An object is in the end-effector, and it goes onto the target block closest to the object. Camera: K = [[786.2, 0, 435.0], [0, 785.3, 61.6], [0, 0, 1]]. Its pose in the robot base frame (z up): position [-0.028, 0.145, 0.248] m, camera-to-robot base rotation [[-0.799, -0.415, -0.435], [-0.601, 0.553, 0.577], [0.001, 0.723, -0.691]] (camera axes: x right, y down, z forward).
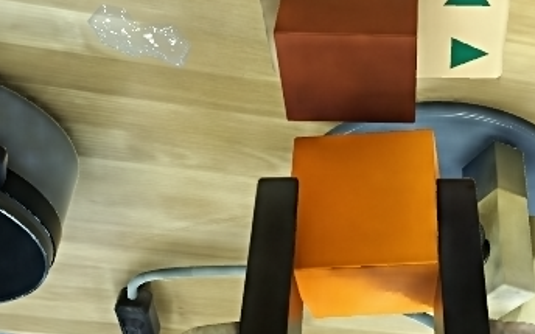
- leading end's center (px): (372, 164)
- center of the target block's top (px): (348, 81)
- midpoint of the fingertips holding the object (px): (368, 208)
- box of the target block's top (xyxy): [271, 32, 418, 125]
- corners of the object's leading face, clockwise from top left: (293, 136), (433, 127), (441, 189), (320, 196)
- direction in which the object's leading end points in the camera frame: [-0.03, -0.82, 0.58]
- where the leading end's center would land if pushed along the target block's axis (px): (374, 130)

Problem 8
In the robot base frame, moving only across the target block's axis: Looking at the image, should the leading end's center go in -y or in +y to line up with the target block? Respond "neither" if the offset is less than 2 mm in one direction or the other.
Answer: -y

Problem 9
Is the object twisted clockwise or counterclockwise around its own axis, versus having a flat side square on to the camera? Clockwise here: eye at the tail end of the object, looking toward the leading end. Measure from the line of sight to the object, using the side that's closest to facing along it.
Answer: counterclockwise

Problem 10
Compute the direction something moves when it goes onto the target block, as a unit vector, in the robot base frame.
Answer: [0.00, 0.00, -1.00]

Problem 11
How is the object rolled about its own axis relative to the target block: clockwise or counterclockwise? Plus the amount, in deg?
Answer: counterclockwise, 6°

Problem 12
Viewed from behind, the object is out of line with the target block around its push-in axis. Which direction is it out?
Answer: Counterclockwise

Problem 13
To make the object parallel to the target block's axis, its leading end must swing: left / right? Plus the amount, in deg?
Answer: right, 3°

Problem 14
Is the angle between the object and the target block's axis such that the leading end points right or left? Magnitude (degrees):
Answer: left, 3°

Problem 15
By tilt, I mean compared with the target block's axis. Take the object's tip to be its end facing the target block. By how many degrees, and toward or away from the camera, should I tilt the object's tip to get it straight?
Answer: 8 degrees, away from the camera.

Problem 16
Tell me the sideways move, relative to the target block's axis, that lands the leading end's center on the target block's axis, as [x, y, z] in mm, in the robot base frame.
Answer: [12.2, -9.3, 0.0]

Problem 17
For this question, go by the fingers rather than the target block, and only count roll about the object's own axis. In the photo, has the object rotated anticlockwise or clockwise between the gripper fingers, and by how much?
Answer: It has rotated 7° anticlockwise between the fingers.

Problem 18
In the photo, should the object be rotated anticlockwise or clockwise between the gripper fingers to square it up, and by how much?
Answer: It should be rotated 7° clockwise between the fingers.

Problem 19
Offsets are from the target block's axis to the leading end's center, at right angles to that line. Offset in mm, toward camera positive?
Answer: -14.1 mm

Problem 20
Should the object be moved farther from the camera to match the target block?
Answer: No
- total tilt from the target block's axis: 9°
